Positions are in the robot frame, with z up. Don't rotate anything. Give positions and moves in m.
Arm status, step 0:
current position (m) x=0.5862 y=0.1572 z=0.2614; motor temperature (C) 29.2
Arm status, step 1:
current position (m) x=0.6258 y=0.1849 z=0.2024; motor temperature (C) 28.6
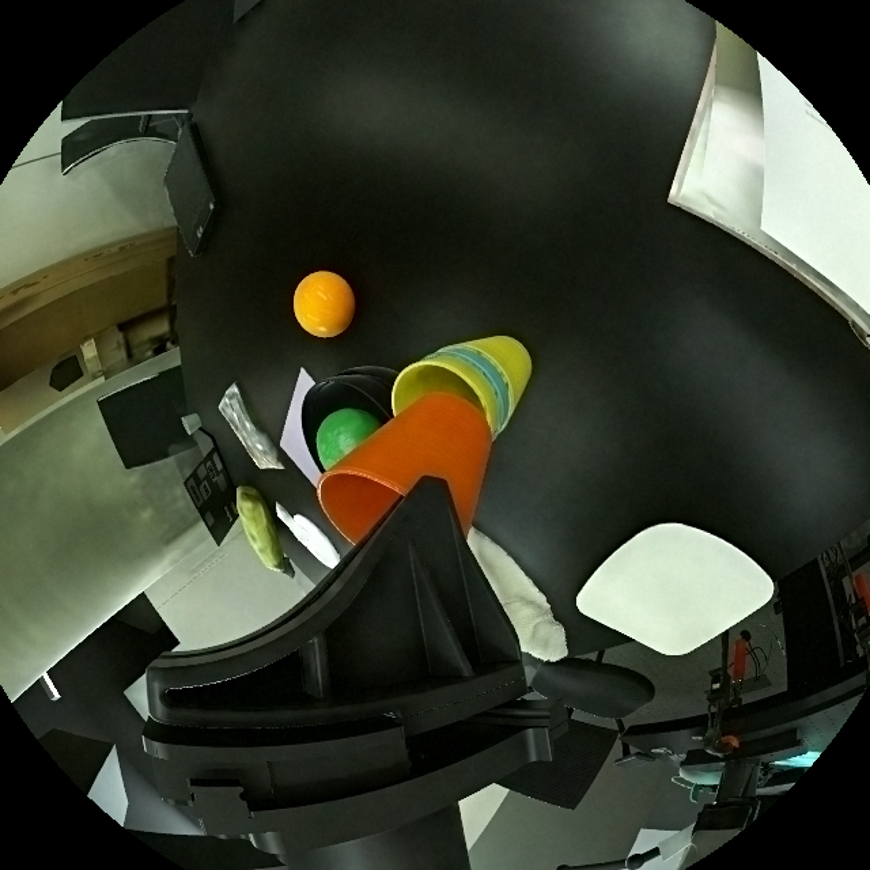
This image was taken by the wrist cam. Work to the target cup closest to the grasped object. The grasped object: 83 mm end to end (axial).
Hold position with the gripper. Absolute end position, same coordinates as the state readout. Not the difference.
x=0.6258 y=0.1849 z=0.2024
